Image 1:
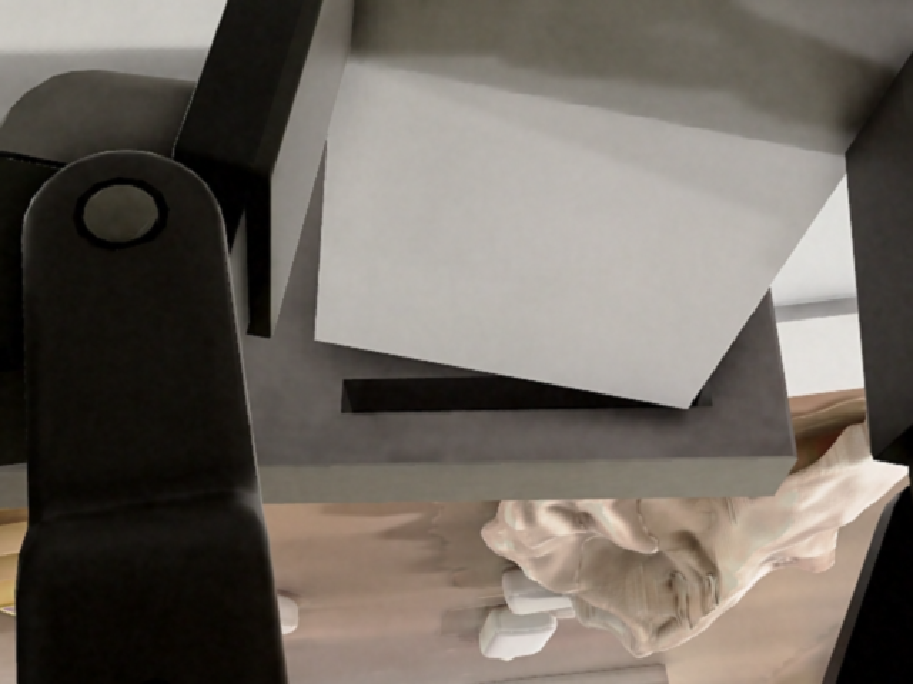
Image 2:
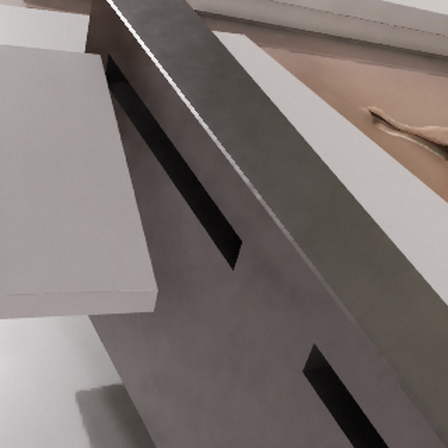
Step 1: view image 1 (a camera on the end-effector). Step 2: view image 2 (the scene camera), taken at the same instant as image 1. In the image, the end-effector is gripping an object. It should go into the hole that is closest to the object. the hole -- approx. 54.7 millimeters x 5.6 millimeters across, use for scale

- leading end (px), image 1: (504, 360)
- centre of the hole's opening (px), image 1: (525, 392)
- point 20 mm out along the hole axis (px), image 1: (527, 328)
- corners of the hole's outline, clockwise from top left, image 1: (342, 379), (708, 372), (712, 406), (340, 413)
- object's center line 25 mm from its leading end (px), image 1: (540, 256)
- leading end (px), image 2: (124, 170)
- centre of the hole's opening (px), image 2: (165, 152)
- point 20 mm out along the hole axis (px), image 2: (35, 150)
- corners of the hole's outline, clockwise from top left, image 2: (108, 53), (242, 241), (233, 271), (104, 81)
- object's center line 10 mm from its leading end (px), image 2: (54, 168)
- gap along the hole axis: 7.6 mm
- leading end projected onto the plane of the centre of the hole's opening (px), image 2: (171, 170)
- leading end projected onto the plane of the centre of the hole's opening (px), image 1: (504, 383)
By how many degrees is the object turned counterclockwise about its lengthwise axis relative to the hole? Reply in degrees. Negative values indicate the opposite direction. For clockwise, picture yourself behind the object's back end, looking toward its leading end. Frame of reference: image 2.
-8
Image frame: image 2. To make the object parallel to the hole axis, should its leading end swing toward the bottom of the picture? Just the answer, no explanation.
no
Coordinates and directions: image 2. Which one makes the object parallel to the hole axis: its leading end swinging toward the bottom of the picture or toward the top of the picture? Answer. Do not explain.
up
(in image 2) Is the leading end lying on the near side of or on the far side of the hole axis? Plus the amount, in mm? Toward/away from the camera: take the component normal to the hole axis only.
1.7 mm to the near side
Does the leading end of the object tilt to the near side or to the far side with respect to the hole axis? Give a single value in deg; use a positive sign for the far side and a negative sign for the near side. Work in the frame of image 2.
-11
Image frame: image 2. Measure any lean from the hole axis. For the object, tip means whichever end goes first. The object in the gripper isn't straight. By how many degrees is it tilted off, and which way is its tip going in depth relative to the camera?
11°, tip toward the camera
